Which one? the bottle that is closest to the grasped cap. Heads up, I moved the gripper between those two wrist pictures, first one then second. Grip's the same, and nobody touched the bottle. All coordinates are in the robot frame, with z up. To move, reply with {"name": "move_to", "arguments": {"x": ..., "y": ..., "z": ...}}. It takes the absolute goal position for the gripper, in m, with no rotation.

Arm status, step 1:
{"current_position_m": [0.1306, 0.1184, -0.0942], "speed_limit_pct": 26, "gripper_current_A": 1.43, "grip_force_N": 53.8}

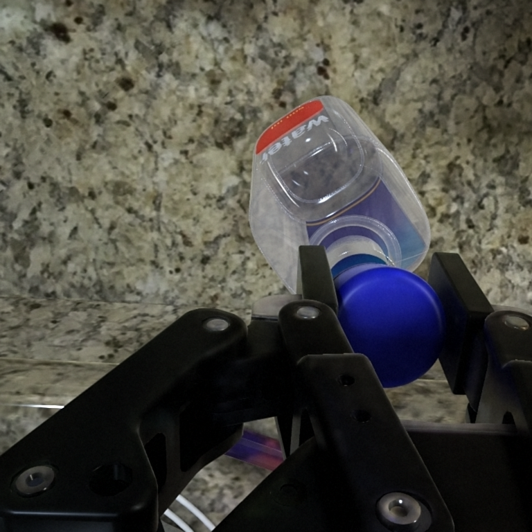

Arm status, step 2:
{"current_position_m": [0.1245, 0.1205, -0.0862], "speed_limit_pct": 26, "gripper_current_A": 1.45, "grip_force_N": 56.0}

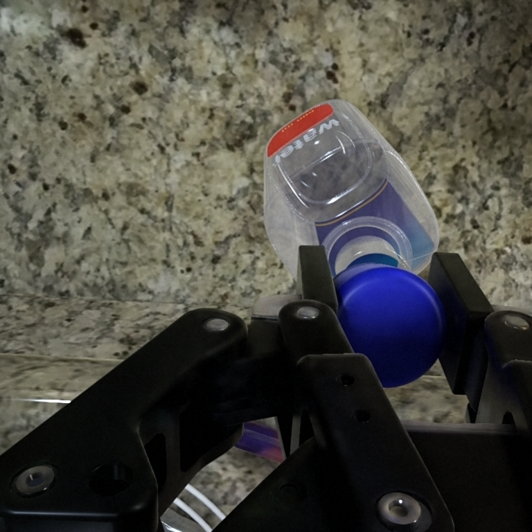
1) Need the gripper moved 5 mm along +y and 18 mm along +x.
{"name": "move_to", "arguments": {"x": 0.1425, "y": 0.1255, "z": -0.0862}}
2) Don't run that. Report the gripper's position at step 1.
[0.1306, 0.1184, -0.0942]
